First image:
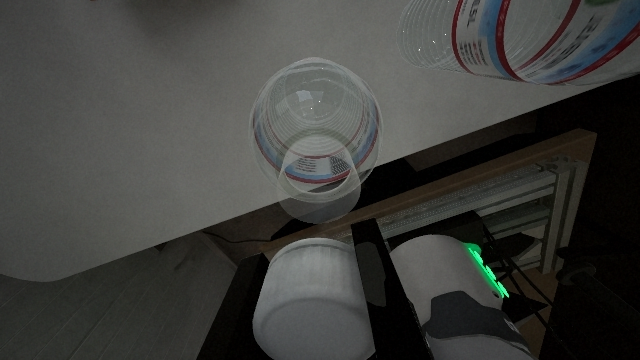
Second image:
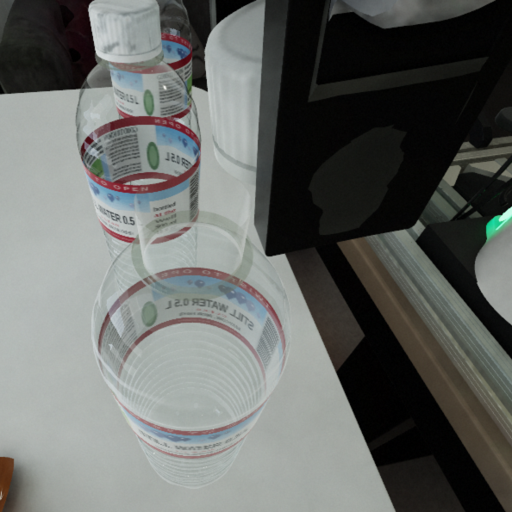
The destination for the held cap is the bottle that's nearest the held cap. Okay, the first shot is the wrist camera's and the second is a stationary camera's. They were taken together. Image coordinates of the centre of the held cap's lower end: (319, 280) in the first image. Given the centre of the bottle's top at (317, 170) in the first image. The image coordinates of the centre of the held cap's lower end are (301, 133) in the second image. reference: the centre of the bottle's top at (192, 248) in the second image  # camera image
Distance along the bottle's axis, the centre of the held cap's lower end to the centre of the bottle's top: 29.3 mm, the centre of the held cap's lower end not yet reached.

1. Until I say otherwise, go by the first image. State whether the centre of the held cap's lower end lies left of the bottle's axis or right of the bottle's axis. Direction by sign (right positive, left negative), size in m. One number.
-0.0010
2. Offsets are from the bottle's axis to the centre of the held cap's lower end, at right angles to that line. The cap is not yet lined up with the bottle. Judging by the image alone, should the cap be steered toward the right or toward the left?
Toward the right
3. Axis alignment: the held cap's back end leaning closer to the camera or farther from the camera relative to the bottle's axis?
Closer
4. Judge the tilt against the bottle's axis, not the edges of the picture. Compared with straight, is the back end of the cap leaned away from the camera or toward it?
Toward the camera
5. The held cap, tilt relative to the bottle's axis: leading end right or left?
Right
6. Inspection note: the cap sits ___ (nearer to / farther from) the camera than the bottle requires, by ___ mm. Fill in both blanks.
Farther from, 17.8 mm
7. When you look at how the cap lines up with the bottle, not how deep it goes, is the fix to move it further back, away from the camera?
No
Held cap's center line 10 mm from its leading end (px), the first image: (318, 316)
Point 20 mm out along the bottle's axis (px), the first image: (319, 207)
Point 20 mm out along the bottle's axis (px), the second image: (193, 171)
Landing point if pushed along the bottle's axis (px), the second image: (266, 262)
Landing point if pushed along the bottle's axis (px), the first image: (316, 210)
